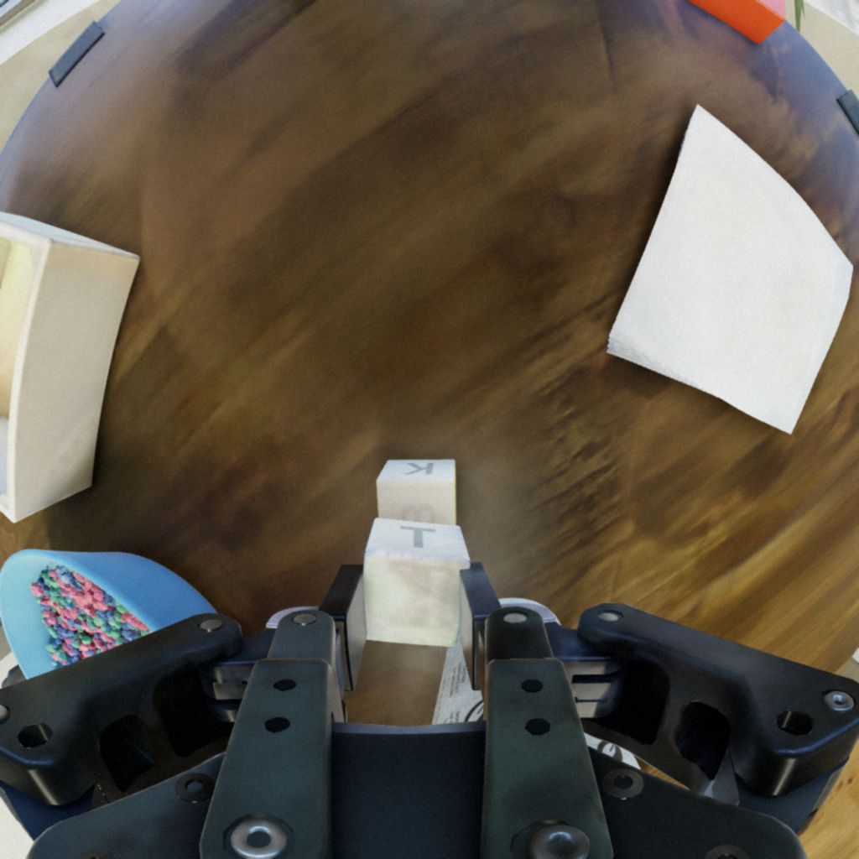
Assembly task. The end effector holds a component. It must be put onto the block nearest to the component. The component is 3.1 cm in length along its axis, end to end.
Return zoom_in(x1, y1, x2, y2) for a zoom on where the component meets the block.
zoom_in(300, 410, 520, 630)
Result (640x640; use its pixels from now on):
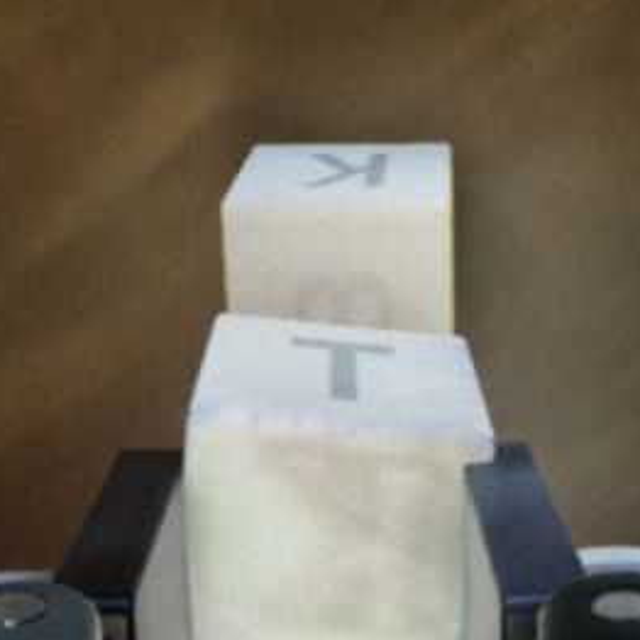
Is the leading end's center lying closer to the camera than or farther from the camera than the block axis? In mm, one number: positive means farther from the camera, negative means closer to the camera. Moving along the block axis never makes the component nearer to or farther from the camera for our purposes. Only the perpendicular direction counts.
+11
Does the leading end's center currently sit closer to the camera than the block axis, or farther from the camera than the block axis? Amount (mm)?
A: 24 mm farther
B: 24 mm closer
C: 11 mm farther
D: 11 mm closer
C
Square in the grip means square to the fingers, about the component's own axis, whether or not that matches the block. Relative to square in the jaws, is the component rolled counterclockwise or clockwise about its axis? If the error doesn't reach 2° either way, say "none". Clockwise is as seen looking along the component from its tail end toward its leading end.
Clockwise
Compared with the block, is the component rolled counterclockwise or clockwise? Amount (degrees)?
Clockwise, 8°
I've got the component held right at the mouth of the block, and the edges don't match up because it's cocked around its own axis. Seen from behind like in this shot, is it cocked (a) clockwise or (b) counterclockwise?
a
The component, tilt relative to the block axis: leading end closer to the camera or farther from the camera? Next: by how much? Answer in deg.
Farther, 6°
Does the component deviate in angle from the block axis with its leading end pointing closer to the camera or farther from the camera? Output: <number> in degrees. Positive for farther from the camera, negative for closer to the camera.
+6
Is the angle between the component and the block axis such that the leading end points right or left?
Left
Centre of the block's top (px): [338, 309]
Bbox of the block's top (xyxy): [217, 199, 454, 411]
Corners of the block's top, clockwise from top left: [217, 200], [452, 199], [454, 411], [231, 410]
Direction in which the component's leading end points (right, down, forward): [-0.04, -0.10, 0.99]
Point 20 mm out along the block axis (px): [324, 375]
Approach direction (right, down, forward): [0.05, -0.19, 0.98]
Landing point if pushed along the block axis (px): [338, 385]
